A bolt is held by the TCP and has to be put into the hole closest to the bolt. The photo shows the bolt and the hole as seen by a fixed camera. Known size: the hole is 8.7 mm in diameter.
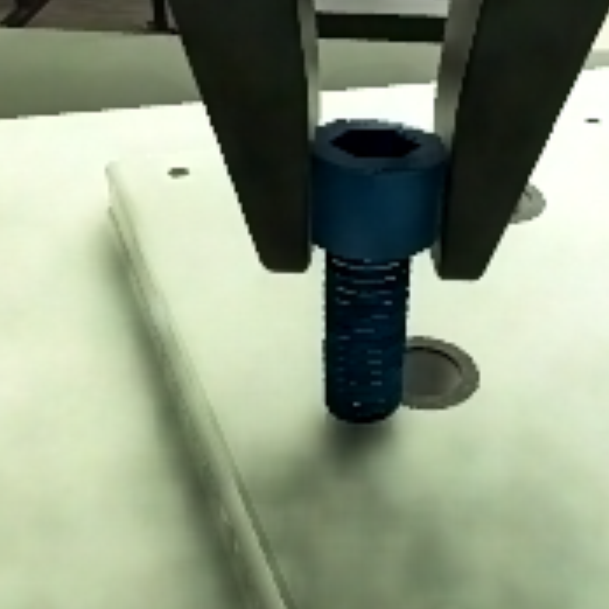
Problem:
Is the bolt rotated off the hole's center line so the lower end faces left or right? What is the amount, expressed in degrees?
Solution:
0 degrees
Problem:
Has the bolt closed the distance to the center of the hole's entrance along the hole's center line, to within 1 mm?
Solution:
Yes
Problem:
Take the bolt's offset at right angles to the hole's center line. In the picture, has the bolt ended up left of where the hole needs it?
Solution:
Yes
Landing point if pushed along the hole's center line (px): (362, 405)
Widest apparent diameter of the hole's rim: 77 px
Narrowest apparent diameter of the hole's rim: 49 px
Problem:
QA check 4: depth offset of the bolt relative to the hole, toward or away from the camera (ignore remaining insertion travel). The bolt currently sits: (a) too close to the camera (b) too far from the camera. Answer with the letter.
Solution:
a
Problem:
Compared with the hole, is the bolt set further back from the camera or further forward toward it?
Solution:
Further forward
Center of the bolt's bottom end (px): (362, 400)
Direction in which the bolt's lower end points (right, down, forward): [-0.08, 0.85, 0.53]
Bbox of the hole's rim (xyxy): [385, 347, 461, 396]
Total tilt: 1 degree
